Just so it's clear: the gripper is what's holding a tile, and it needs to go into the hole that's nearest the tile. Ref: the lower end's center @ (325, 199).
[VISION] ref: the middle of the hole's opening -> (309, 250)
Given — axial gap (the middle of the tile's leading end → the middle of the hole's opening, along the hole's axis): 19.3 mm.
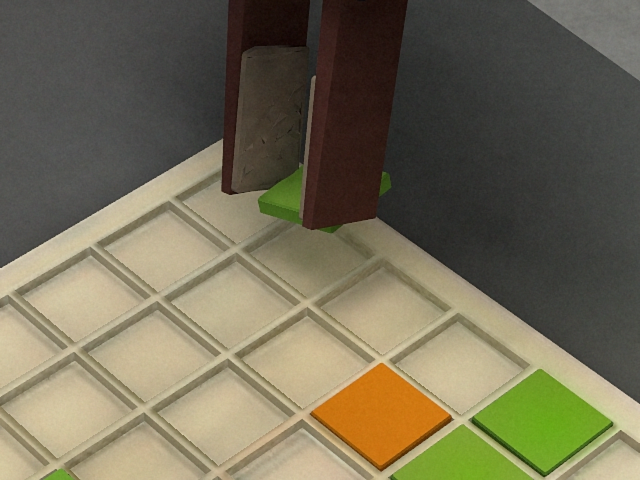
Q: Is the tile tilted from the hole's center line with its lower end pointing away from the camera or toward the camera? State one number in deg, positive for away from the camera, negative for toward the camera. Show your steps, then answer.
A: If it were straight, the tile would be seen about 47° from end-on
It's seen about 60° from end-on
Its upper end leans 60 - 47 = 13° away from the camera, so its lower end points toward the camera
Answer: -13
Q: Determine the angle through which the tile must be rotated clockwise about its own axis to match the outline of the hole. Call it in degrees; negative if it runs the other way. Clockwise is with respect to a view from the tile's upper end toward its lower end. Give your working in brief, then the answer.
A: Across its lower end, its midline runs from (294, 223) to (355, 176)
Matched to the hole, that would run from (289, 221) to (360, 178)
So it's rolled about 9° counterclockwise
Answer: 9
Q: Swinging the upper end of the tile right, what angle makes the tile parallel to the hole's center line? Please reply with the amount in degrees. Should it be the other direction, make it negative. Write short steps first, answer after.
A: Lower end at (325, 199)
10 mm back along its center line: (319, 168)
If it were straight, that would be at (326, 172)
The difference has a component of 6.5 px left
At about 3.71 px/mm, that's 6.5 / 3.71 = 1.8 mm
Its upper end leans asin(1.8 / 10) = 10° that way, so its lower end points right
Answer: 10
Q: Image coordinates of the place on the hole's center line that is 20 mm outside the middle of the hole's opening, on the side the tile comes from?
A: (310, 198)
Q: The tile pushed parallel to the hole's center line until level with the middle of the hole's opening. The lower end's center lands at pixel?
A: (325, 250)
